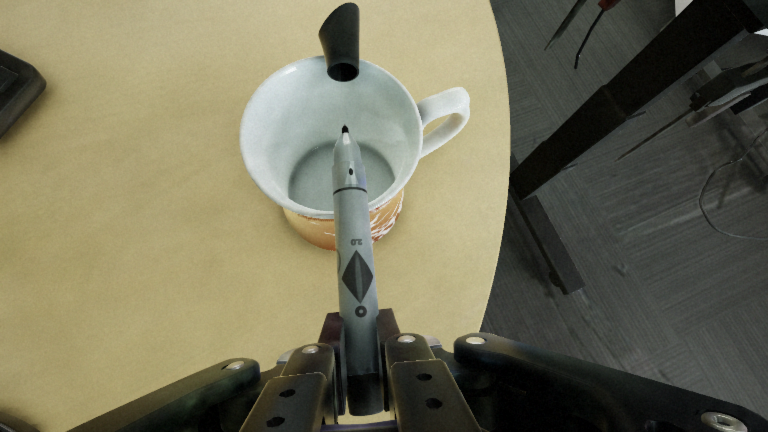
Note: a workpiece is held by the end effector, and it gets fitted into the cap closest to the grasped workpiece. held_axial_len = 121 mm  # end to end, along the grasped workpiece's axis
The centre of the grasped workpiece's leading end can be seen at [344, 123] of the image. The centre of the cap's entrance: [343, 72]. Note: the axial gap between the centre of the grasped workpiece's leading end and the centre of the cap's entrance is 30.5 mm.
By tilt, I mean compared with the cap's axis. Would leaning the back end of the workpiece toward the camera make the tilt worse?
Yes

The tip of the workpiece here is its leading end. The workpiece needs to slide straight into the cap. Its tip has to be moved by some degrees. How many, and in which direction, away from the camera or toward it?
5 degrees, toward the camera.

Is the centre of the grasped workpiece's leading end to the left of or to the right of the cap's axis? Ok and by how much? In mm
right, 0.2 mm

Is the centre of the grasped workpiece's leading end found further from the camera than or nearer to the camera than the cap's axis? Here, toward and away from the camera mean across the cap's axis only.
nearer

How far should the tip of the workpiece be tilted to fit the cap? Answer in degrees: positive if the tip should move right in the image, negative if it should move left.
+3°

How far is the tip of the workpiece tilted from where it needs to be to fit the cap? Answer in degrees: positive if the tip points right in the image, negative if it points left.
-3°

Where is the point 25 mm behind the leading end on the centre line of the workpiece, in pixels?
[348, 170]

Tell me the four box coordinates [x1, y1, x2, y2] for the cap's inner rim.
[329, 62, 357, 80]

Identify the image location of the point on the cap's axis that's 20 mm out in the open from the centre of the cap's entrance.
[343, 107]

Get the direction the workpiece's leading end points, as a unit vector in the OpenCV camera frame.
[-0.10, -0.94, 0.34]

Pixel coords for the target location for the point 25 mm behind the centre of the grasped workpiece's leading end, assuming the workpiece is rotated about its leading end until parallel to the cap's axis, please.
[345, 172]

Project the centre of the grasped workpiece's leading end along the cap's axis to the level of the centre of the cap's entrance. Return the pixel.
[343, 68]

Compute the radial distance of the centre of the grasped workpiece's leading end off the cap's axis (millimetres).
2.6 mm
